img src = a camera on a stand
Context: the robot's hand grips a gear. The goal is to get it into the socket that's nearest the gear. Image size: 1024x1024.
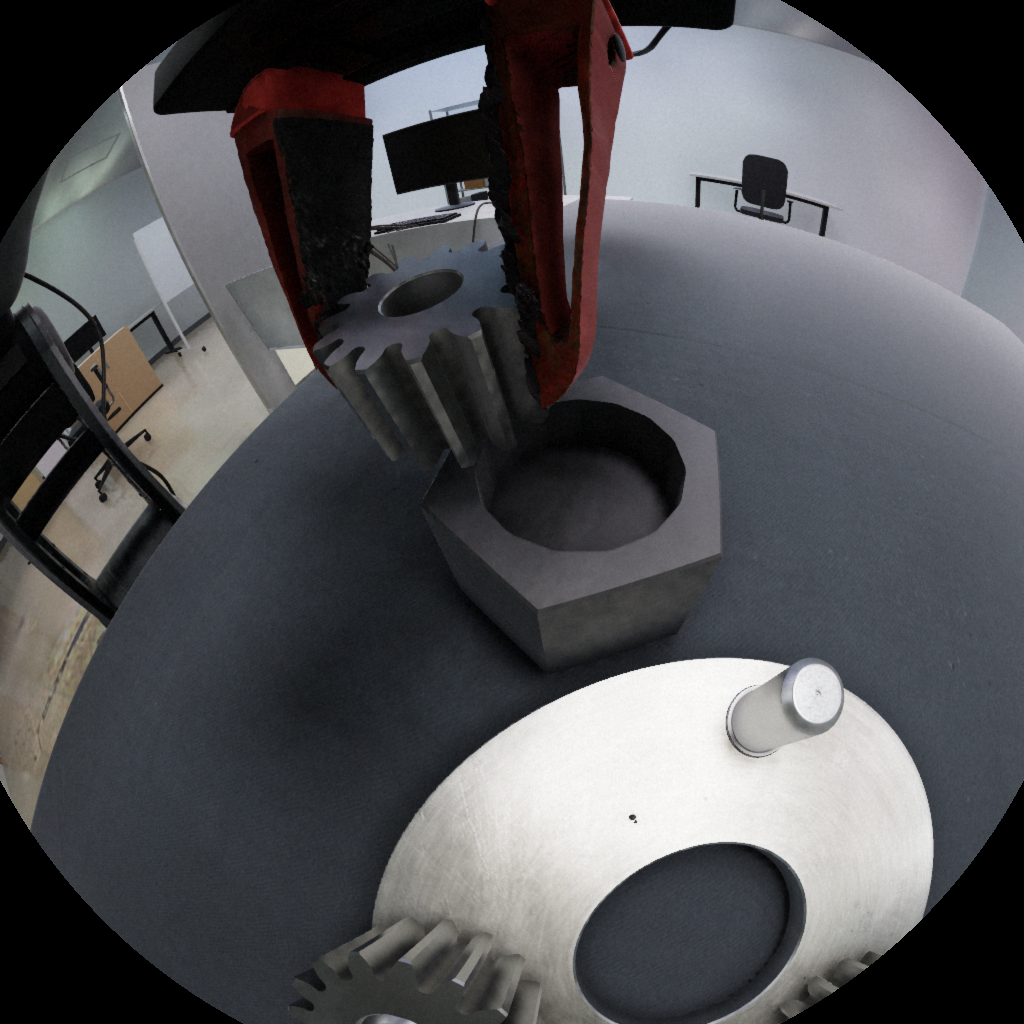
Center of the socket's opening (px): (580, 461)
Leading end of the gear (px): (461, 391)
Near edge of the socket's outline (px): (603, 551)
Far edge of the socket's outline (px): (562, 400)
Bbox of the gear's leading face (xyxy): [372, 333, 560, 472]
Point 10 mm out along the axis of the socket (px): (579, 424)
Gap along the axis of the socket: 13 mm
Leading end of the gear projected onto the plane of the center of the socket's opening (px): (472, 435)
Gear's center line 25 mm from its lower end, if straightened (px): (434, 282)
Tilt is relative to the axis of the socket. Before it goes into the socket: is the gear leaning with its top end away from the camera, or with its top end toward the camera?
toward
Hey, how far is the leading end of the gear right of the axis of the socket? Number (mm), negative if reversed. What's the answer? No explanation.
-22
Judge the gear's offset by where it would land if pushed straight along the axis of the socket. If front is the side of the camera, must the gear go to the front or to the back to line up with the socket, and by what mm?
To the front, 14 mm.
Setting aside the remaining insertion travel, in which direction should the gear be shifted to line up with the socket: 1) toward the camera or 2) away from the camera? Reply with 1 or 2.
1
